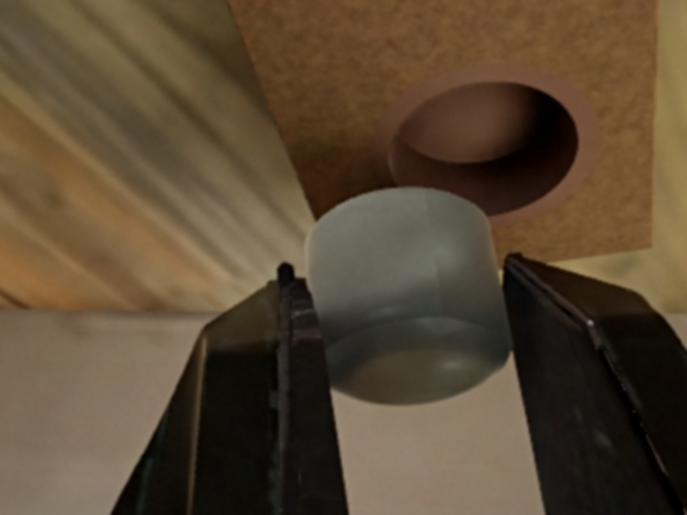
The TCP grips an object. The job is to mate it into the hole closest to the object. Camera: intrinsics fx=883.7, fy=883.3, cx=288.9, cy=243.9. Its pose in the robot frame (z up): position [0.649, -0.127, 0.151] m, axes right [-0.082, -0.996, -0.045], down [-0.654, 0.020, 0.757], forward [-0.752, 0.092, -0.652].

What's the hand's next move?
Tilt the object's rear end 3 degrees left and 8 degrees towards the camera, pivoting on its leading end. Shift the object 11 mm right. Then push it straight in.

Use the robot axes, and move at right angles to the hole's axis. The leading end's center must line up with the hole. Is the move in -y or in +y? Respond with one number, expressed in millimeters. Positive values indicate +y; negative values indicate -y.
-11

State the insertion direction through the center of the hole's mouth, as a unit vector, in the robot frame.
[0.00, 0.00, -1.00]

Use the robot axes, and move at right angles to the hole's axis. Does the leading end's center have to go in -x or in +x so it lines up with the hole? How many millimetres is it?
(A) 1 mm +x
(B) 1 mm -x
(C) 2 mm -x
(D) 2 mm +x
A

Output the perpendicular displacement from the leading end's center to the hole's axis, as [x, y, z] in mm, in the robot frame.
[0.9, -11.2, 0.0]

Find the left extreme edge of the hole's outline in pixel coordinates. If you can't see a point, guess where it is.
[389, 164]

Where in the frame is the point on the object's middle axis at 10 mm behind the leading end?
[405, 314]

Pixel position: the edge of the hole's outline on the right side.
[578, 144]

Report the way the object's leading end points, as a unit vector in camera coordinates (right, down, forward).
[-0.04, -0.84, 0.55]

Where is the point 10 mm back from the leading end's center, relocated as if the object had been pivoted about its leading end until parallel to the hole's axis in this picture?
[399, 307]

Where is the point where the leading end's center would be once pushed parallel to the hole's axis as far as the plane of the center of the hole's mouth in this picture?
[393, 162]

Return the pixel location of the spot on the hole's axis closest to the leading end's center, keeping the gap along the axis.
[493, 232]
